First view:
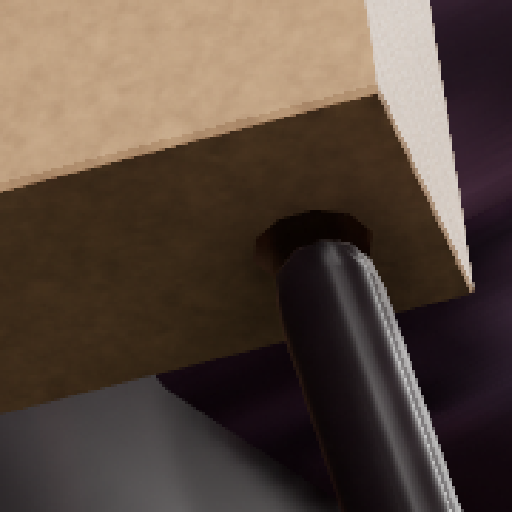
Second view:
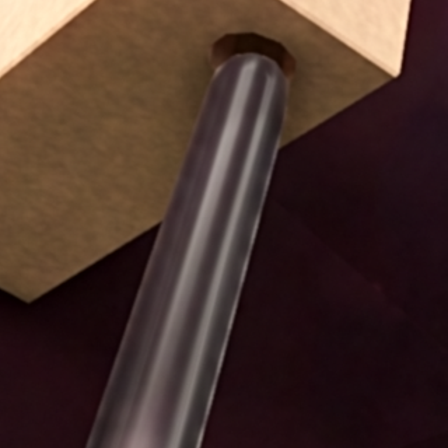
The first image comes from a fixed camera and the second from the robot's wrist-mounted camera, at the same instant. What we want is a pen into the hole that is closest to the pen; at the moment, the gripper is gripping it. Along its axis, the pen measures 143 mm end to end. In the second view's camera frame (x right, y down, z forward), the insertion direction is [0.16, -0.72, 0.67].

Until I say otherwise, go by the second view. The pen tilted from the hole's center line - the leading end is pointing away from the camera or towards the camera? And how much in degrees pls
12 degrees away
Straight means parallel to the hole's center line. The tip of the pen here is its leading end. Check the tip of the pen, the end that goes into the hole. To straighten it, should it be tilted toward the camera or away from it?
Toward the camera
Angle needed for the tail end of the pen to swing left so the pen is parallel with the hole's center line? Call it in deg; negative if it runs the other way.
-2
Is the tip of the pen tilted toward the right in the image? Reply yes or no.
yes
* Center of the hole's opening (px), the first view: [312, 247]
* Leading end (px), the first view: [320, 270]
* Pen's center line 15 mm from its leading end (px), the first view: [362, 396]
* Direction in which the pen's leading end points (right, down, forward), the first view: [-0.23, -0.67, 0.71]
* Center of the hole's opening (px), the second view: [252, 62]
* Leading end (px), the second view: [254, 78]
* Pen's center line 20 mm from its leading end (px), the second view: [216, 204]
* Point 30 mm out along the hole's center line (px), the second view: [197, 299]
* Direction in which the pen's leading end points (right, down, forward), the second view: [0.17, -0.56, 0.81]
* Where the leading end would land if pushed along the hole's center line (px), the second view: [257, 63]
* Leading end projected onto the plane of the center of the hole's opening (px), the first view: [317, 249]
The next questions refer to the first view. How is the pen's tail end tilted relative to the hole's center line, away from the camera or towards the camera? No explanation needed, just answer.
Towards
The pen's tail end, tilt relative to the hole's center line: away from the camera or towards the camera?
Towards
